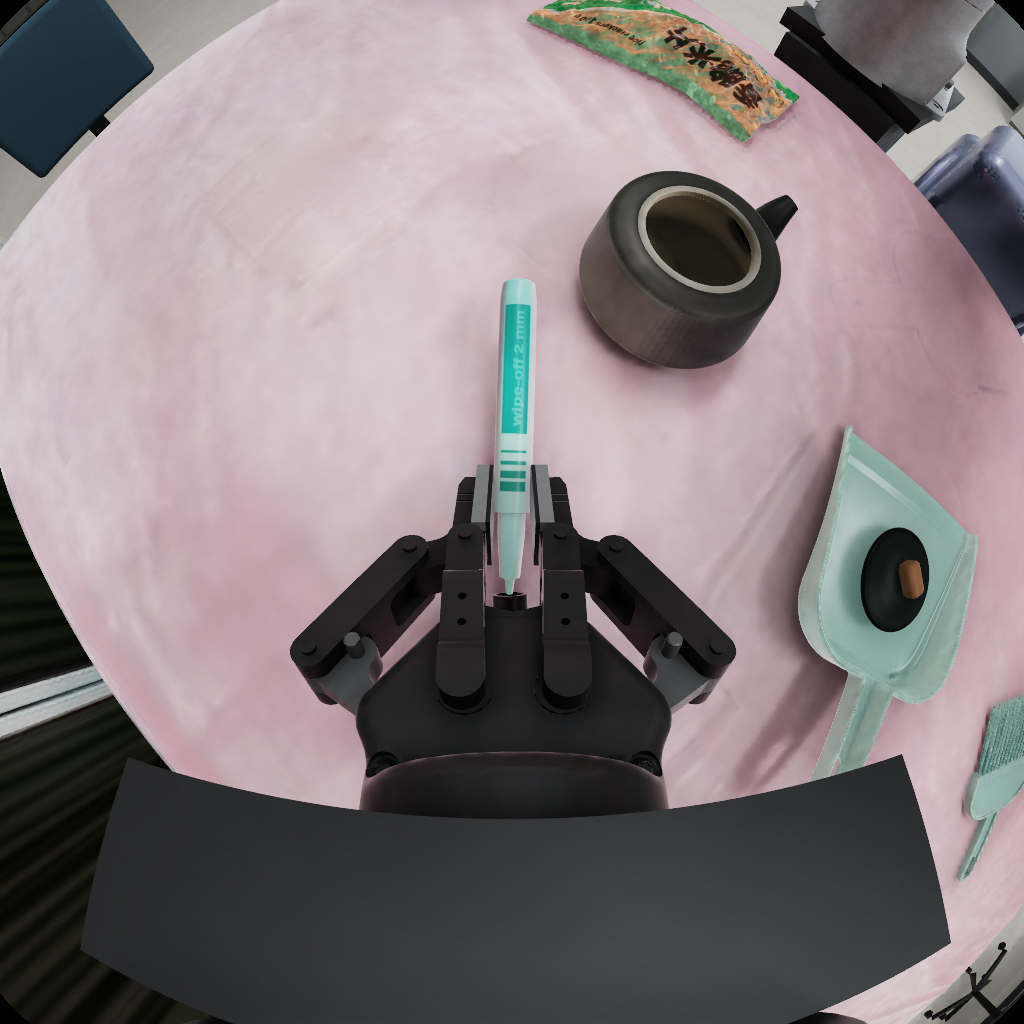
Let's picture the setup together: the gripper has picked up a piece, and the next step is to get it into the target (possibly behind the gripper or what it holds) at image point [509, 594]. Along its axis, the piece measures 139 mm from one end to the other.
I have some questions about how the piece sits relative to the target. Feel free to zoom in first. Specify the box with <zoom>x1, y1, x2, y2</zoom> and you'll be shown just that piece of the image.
<zoom>460, 510, 560, 610</zoom>
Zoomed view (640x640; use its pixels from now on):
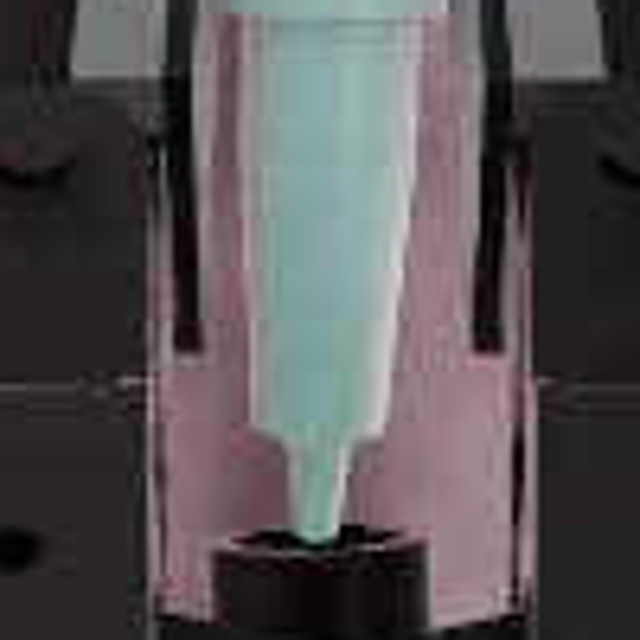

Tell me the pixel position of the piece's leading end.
[315, 539]

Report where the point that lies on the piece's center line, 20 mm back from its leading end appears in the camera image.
[324, 256]

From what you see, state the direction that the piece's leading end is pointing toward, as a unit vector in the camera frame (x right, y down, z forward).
[-0.03, 0.99, 0.10]

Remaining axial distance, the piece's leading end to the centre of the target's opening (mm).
1 mm

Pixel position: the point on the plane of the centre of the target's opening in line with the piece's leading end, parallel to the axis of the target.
[315, 552]

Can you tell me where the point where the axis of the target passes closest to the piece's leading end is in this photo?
[316, 526]

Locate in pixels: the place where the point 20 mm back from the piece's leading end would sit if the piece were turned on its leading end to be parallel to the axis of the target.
[304, 252]

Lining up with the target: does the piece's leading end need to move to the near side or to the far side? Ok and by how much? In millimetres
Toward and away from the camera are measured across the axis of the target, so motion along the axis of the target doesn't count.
Unclear from this view: somewhere between 3 mm to the far side and 18 mm to the far side. I'd look again from closer, or from another side.

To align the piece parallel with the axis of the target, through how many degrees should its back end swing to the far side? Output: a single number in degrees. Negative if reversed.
8

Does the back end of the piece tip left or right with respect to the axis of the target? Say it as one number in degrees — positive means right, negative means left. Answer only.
4

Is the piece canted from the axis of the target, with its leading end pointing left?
yes
